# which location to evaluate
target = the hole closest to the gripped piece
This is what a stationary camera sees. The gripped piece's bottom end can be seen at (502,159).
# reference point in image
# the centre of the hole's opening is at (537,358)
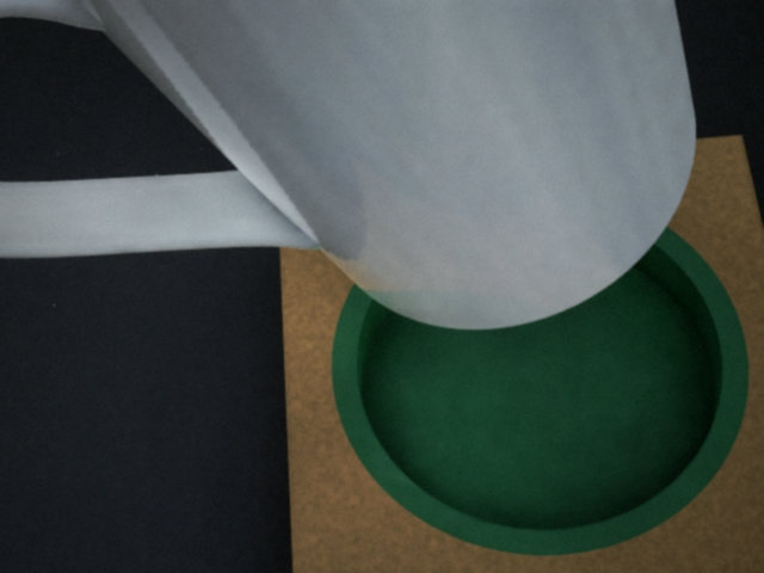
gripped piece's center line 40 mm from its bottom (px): (431,24)
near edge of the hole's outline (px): (533,530)
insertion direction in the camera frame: [0.06, 0.50, 0.86]
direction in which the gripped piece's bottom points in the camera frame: [0.35, 0.46, 0.82]
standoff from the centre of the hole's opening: 45 mm
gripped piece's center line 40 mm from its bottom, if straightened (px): (504,12)
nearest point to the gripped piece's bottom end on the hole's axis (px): (544,240)
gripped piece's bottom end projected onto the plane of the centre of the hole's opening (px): (501,283)
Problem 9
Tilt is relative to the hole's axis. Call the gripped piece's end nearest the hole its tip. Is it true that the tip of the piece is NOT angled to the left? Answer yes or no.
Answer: yes
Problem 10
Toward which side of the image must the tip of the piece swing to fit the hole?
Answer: Left
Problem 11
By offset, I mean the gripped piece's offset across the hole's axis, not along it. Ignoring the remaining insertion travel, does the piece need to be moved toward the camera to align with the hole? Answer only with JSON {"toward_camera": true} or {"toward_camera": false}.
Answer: {"toward_camera": true}
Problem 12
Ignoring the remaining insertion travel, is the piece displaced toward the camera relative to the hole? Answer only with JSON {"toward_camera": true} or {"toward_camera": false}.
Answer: {"toward_camera": false}
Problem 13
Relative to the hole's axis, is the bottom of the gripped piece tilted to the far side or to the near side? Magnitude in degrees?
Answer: far side, 2 degrees
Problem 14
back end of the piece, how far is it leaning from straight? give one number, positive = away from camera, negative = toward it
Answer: -2°
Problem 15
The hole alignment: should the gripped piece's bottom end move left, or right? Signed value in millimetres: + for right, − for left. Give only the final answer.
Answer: 8
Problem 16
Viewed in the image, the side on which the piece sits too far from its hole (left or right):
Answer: Left
